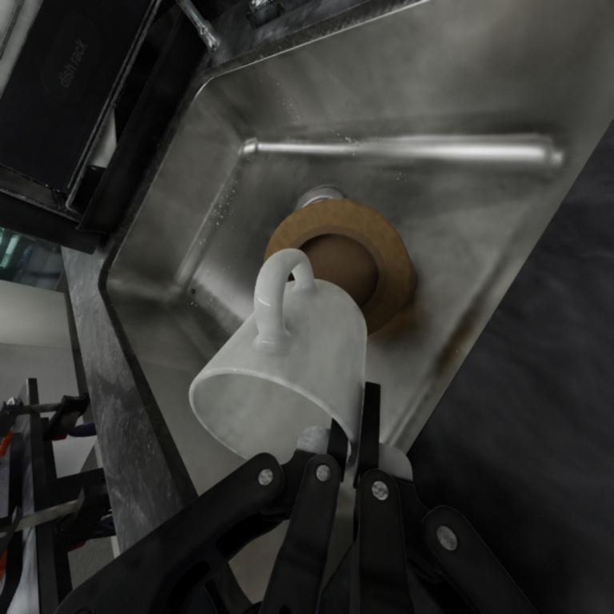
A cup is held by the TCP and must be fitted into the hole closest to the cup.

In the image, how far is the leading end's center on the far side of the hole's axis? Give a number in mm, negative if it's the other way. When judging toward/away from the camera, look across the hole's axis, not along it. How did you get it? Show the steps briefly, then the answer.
Leading end at (316, 317), hole at (331, 280)
Gap along the axis ≈ 32.6 mm
Pushed straight in, it lands at (324, 298)
Its miss has a component of 19.8 px away from the camera
Scale that way ≈ 1.07 px/mm
Offset = 19.8 / 1.07 = 18.5 mm
=> 18.5
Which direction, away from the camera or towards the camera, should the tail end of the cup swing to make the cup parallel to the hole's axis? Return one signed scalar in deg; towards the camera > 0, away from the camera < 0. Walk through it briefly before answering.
If it were straight, the cup would be seen about 32° from end-on
It's seen about 38° from end-on
Its tail end leans 38 - 32 = 6° away from the camera, so its leading end points towards the camera
=> 6
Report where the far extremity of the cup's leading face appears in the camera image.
(304, 345)
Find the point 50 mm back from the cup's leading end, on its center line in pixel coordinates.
(295, 366)
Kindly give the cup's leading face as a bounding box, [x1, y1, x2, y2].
[275, 277, 360, 349]
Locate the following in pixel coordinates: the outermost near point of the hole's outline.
(350, 237)
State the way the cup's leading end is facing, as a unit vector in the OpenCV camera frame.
[0.27, -0.54, 0.80]
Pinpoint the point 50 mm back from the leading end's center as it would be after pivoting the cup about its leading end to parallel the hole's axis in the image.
(297, 359)
